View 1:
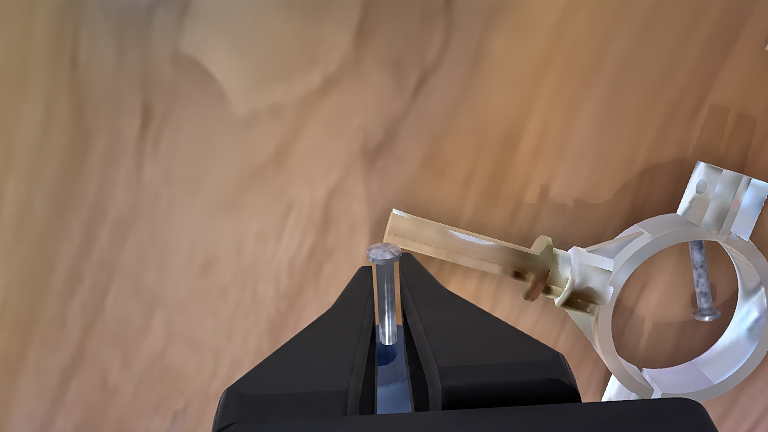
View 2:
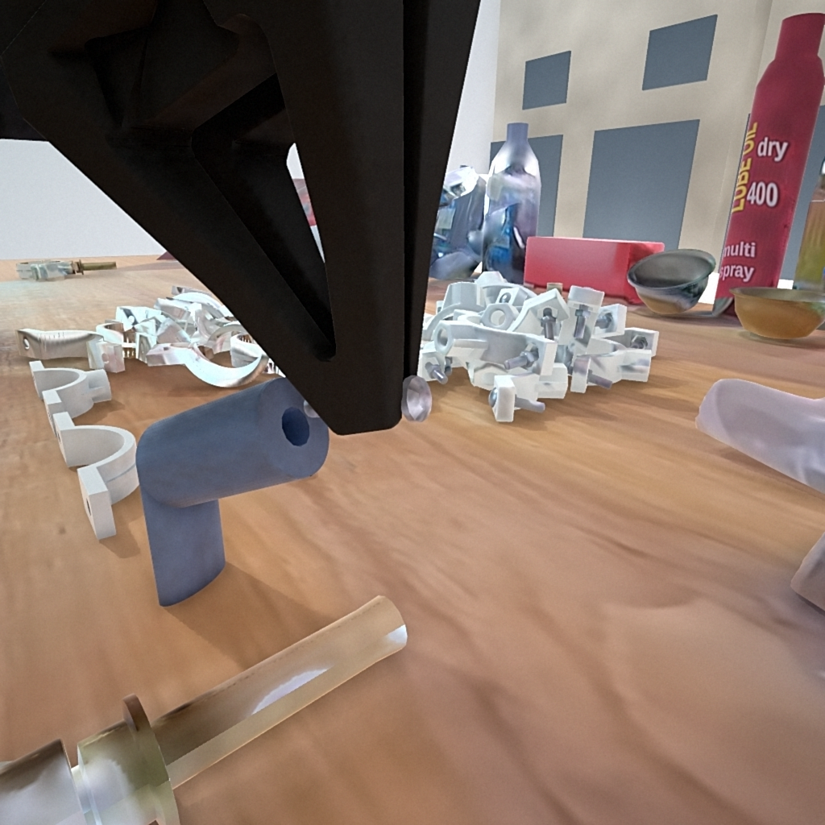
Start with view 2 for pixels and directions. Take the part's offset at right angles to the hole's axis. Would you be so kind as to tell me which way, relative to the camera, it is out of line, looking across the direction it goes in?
Toward the camera
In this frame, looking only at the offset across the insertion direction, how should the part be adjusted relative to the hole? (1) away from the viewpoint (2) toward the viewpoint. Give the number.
1
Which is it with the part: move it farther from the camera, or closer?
Move it farther from the camera, 4 mm.
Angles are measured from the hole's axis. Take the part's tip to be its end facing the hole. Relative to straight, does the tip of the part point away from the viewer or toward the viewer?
away
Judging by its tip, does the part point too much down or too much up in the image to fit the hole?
up
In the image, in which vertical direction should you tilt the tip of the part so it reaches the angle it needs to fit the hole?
Down
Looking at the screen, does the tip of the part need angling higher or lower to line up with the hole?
Lower
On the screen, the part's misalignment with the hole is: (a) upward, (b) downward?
(a) upward
